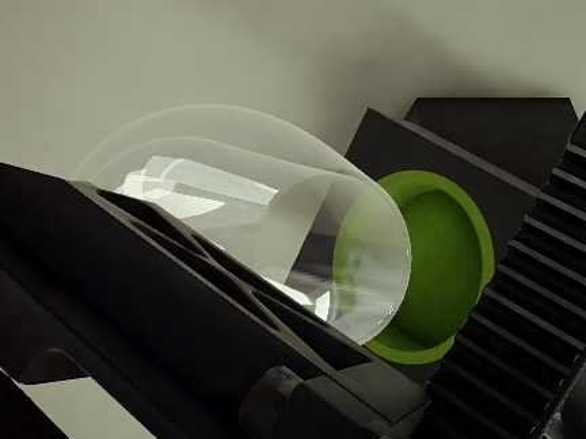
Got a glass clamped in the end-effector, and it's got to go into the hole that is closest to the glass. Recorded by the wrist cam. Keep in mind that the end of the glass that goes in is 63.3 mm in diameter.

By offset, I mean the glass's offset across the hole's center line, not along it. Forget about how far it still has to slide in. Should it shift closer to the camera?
No
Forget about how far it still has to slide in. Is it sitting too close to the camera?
Yes
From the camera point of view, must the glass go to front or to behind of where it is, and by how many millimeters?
To behind, 6.9 mm
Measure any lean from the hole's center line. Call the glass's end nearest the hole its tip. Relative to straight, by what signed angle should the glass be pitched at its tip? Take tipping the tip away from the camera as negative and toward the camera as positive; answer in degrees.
+12.8°
